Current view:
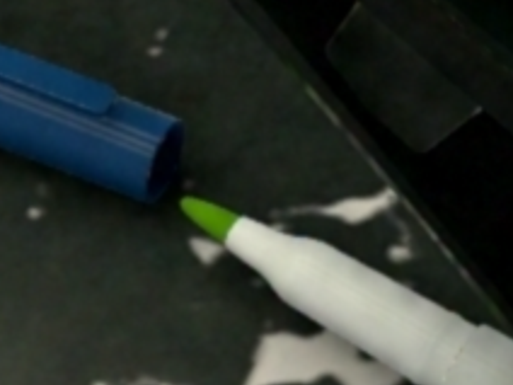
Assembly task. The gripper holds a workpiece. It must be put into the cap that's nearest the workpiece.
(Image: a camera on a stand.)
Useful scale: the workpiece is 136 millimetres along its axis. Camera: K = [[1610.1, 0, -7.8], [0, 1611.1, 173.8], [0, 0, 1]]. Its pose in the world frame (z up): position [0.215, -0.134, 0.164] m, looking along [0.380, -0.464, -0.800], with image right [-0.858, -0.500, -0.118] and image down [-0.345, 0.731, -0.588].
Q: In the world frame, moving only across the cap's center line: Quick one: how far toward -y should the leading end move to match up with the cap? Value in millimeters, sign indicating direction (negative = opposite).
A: 4.6

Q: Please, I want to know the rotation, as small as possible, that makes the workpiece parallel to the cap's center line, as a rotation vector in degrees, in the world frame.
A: [0, 0, 10]

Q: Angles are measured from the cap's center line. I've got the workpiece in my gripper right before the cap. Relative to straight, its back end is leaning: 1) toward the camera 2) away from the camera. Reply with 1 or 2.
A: 1

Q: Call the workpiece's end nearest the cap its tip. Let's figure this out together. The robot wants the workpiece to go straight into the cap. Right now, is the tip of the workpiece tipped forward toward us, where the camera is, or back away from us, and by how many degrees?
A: Back away from us, 5.0 degrees.

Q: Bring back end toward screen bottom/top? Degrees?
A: Toward screen top, 8.1°

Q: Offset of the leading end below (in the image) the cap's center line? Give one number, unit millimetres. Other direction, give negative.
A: 3.6

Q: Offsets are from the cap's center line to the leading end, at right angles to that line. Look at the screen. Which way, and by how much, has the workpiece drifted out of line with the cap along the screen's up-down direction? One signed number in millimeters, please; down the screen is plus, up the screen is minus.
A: +3.6 mm

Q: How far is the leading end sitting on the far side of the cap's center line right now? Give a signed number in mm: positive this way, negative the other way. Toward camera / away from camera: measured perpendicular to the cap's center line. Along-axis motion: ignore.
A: -2.9

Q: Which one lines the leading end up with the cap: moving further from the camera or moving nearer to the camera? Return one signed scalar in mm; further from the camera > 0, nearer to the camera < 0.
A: 2.9

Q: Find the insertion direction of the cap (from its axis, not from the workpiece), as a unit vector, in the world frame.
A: [1.00, 0.00, 0.00]

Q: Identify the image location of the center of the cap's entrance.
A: (165, 162)

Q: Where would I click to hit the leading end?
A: (181, 200)

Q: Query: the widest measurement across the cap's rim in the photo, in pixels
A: 76 px

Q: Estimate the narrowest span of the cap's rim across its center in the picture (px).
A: 22 px

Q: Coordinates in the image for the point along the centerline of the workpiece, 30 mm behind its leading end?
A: (404, 330)

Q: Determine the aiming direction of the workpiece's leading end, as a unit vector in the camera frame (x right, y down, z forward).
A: [-0.76, -0.47, 0.45]

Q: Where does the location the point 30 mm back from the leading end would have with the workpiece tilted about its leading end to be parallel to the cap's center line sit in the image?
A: (424, 296)

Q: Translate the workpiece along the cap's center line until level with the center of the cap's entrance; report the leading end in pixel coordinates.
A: (147, 187)

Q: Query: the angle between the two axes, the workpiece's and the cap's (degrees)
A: 9.6°
